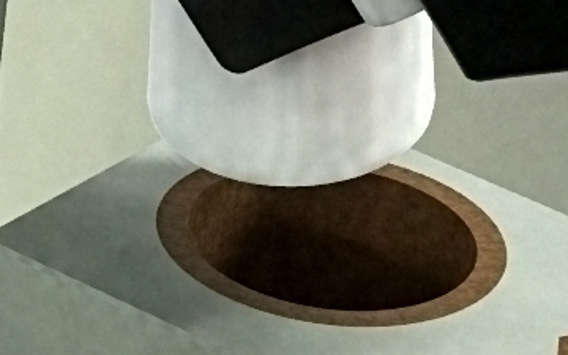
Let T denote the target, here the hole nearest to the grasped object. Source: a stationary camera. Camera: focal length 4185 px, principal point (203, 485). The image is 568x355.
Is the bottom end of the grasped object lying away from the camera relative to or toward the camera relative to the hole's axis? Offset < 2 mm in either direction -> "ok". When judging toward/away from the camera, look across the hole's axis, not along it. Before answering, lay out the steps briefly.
Leading end at (290, 114), hole at (331, 235)
Gap along the axis ≈ 13.8 mm
Pushed straight in, it lands at (278, 212)
Its miss has a component of 16.7 px away from the camera
Scale that way ≈ 3.88 px/mm
Offset = 16.7 / 3.88 = 4.3 mm
=> away
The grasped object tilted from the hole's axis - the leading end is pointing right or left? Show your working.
Leading end at (290, 114)
10 mm back along its center line: (290, 45)
If it were straight, that would be at (300, 41)
The difference has a component of 8.5 px left
At about 8.22 px/mm, that's 8.5 / 8.22 = 1.0 mm
Its top leans asin(1.0 / 10) = 6° that way, so its leading end points right
=> right
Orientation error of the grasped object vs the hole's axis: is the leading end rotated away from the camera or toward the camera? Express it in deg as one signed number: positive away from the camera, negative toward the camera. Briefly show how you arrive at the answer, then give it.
Leading end at (290, 114)
10 mm back along its center line: (290, 45)
If it were straight, that would be at (300, 41)
The difference has a component of 3.9 px toward the camera
At about 3.67 px/mm, that's 3.9 / 3.67 = 1.1 mm
Its top leans asin(1.1 / 10) = 6° that way, so its leading end points away from the camera
=> 6
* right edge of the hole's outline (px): (477, 254)
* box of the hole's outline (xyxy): [186, 164, 477, 311]
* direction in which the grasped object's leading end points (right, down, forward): [0.01, 0.78, 0.62]
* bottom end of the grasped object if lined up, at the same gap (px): (345, 137)
